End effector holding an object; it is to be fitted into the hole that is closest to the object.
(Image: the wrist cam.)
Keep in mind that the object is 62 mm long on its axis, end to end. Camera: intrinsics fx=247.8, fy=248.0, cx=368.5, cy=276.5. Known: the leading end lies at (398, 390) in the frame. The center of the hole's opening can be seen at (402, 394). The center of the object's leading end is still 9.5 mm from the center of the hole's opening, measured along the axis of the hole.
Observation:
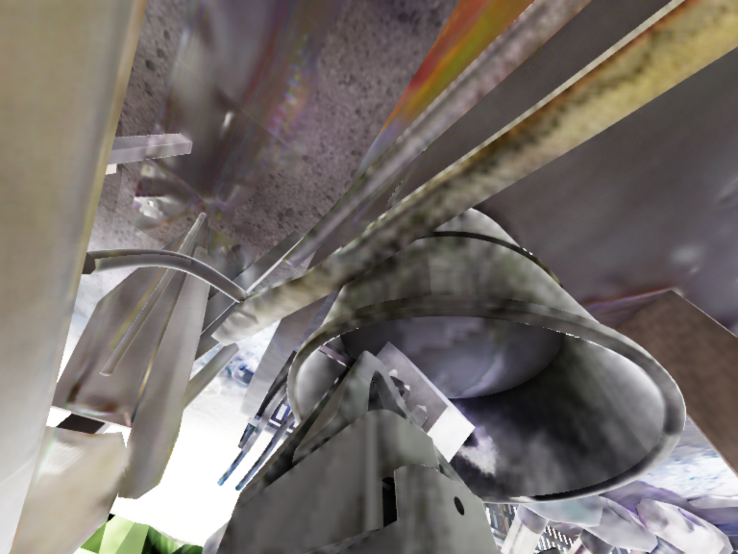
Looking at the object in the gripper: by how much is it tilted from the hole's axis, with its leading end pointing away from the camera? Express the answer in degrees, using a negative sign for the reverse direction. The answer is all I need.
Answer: 5.3
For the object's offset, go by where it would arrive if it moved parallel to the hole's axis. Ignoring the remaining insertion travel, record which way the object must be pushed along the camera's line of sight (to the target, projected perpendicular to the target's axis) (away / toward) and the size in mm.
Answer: Away, 8.0 mm
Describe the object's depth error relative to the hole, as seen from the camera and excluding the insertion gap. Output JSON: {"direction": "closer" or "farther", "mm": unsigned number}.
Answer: {"direction": "closer", "mm": 8.0}
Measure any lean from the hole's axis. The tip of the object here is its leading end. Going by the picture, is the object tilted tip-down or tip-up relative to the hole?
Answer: tip-up
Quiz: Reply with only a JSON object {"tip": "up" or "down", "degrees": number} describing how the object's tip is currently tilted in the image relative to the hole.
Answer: {"tip": "up", "degrees": 5.7}
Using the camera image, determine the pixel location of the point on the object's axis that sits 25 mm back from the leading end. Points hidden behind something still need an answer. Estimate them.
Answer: (367, 372)
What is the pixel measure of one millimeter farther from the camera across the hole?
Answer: 1.0
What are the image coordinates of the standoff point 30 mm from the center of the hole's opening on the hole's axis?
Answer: (369, 368)
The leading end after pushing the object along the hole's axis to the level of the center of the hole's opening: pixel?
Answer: (409, 399)
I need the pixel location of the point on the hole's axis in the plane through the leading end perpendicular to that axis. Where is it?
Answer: (392, 386)
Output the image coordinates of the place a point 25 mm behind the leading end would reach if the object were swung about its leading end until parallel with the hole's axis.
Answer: (368, 367)
